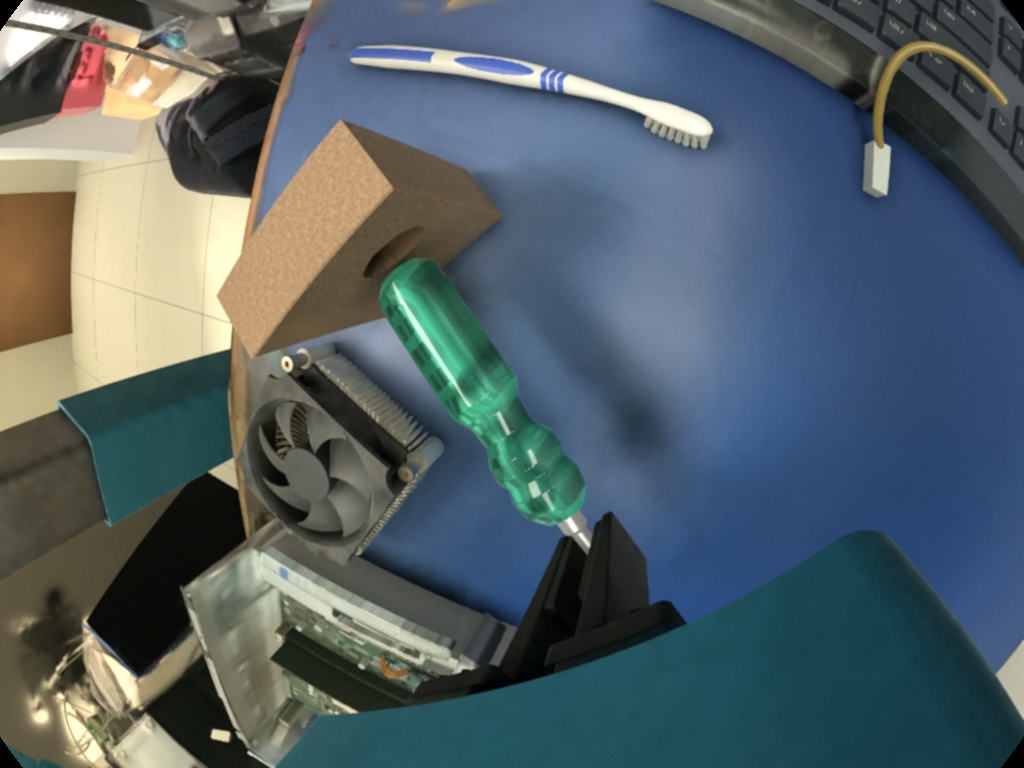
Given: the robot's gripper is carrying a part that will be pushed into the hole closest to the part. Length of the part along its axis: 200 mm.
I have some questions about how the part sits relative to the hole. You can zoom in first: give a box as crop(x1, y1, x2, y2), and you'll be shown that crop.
crop(240, 170, 610, 540)
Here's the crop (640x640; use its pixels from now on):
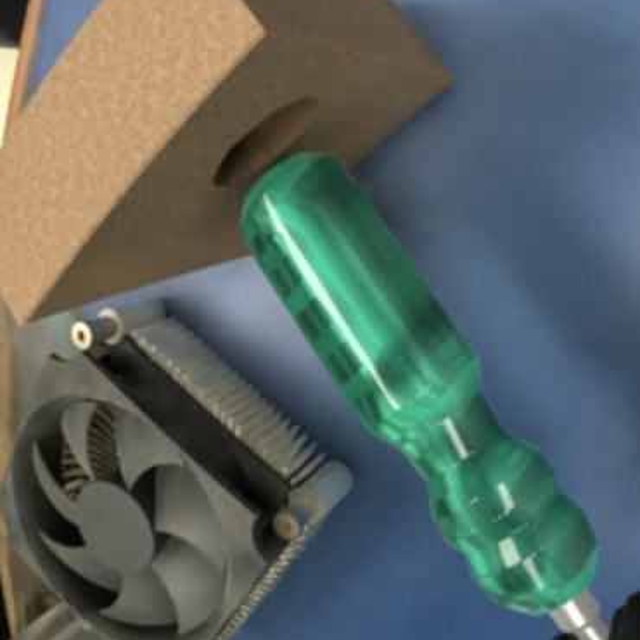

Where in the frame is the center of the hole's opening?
[265, 142]

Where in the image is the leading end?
[276, 181]

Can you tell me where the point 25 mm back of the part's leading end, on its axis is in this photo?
[347, 281]

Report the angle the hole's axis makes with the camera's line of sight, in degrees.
70

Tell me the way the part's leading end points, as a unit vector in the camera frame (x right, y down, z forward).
[-0.58, -0.81, 0.01]

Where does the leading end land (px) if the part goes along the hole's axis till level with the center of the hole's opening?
[263, 162]

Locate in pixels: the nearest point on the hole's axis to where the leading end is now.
[279, 161]

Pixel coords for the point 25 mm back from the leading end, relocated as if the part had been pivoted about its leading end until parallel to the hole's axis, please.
[350, 282]

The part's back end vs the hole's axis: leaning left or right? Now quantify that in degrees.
1 deg left

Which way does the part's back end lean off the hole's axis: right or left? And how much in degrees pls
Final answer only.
1 deg left

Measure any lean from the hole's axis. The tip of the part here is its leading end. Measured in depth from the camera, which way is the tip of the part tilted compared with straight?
Away from the camera

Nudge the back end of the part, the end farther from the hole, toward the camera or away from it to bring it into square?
Away from it

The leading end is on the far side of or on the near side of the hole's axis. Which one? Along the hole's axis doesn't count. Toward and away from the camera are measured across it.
Far side

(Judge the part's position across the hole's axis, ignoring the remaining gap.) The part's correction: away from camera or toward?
Toward the camera.
